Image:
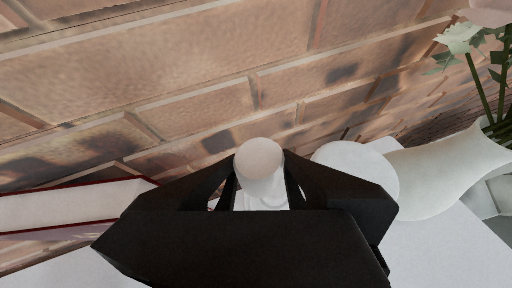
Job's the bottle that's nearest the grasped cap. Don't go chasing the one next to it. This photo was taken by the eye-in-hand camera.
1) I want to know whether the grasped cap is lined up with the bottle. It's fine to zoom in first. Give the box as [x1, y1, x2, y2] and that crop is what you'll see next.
[220, 130, 320, 230]
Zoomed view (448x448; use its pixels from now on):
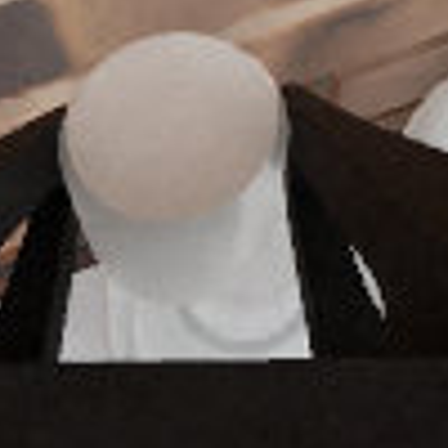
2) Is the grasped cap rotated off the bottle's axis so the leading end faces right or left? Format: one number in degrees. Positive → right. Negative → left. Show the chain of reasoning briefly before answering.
Leading end at (181, 203)
20 mm back along its center line: (174, 149)
If it were straight, that would be at (171, 158)
The difference has a component of 4.0 px right
At about 6.14 px/mm, that's 4.0 / 6.14 = 0.7 mm
Its top leans asin(0.7 / 20) = 2° that way, so its leading end points left
=> -2
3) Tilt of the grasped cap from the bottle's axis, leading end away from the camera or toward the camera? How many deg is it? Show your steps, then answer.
If it were straight, the grasped cap would be seen about 21° from end-on
It's seen about 25° from end-on
Its top leans 25 - 21 = 4° away from the camera, so its leading end points toward the camera
=> Toward, 4 degrees
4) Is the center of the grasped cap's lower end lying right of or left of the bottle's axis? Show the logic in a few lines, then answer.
Leading end at (181, 203), bottle at (242, 234)
Gap along the axis ≈ 19.9 mm
Pushed straight on, it lands at (189, 237)
Its miss has a component of 52.9 px left
Scale that way ≈ 4.74 px/mm
Offset = 52.9 / 4.74 = 11.2 mm
=> Left
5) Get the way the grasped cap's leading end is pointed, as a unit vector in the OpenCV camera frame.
[0.08, 0.60, 0.79]
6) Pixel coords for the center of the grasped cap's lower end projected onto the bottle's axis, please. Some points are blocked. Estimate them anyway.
(241, 199)
